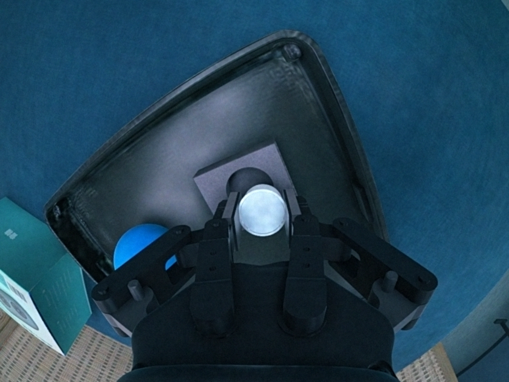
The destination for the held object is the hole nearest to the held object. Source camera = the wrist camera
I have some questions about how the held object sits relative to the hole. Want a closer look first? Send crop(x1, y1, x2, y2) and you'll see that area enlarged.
crop(180, 150, 310, 280)
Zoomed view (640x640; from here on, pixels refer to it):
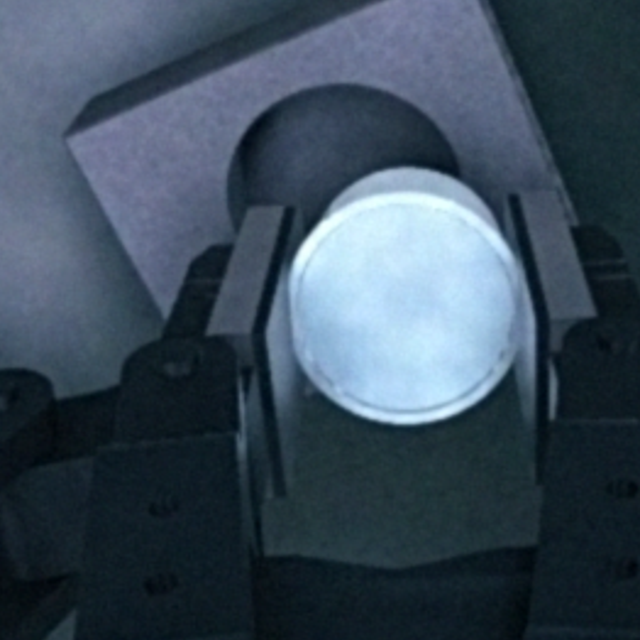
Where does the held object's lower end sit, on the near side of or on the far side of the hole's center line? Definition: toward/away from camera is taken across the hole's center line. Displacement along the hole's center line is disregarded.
far side
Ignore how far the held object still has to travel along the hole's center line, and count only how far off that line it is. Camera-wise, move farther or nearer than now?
Nearer
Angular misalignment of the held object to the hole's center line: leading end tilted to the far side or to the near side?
far side
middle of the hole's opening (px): [344, 197]
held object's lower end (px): [408, 262]
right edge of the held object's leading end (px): [505, 270]
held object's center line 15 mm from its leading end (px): [406, 291]
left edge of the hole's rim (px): [226, 189]
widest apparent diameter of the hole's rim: 238 px
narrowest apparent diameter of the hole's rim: 218 px
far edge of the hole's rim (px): [338, 302]
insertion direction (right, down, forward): [0.04, -0.40, 0.91]
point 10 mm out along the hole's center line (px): [340, 227]
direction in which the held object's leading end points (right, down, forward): [0.05, -0.20, 0.98]
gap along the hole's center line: 5.5 mm
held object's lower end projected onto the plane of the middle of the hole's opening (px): [408, 245]
